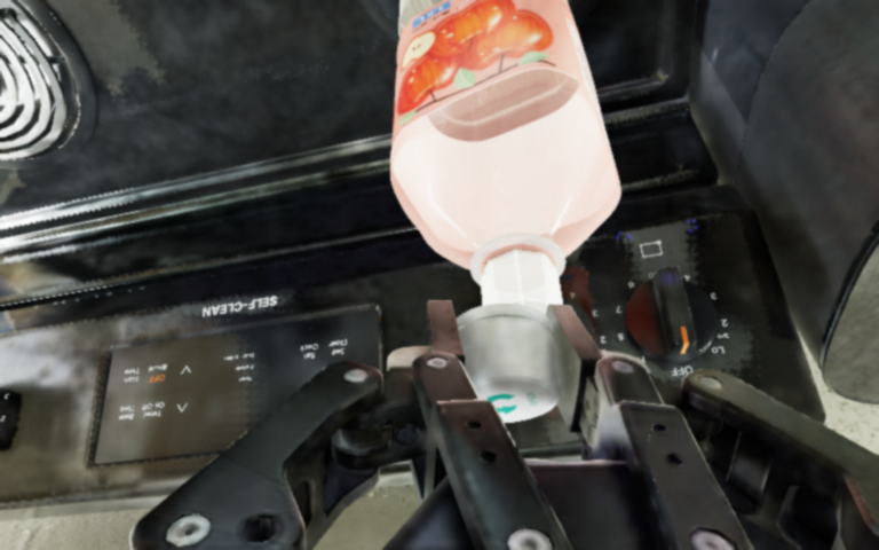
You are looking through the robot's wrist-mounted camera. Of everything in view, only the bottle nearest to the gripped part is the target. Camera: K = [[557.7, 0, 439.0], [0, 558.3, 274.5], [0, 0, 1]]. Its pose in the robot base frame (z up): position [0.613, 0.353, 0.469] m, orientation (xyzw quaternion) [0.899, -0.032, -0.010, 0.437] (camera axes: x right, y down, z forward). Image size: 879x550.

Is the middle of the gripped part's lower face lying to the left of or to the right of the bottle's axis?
left
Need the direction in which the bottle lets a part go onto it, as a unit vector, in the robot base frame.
[0.00, 0.00, -1.00]
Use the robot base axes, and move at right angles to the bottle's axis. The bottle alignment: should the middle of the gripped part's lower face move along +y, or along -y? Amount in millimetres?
-y, 8.8 mm
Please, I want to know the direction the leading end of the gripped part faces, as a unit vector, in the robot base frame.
[-0.01, 0.01, -1.00]
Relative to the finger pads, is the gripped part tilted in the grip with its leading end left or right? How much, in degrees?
left, 0.2°
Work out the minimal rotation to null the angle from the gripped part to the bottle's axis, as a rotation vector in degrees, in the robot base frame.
[-1, -1, 0]
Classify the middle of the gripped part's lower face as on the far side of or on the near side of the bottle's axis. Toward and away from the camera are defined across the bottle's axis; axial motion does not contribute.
near side
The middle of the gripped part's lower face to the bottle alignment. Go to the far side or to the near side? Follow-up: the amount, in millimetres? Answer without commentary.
far side, 9.6 mm
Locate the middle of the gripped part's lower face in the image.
(499, 331)
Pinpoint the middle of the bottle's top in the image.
(523, 321)
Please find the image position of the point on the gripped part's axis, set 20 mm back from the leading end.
(506, 392)
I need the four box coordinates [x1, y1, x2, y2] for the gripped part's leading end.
[448, 301, 552, 356]
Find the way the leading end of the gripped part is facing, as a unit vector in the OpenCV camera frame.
[-0.02, -0.79, 0.61]
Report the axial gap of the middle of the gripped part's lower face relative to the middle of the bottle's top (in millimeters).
9.1 mm
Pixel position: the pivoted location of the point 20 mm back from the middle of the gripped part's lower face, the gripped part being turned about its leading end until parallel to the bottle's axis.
(505, 391)
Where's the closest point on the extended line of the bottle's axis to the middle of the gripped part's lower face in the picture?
(526, 345)
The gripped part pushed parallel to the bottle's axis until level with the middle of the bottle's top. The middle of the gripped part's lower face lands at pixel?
(497, 306)
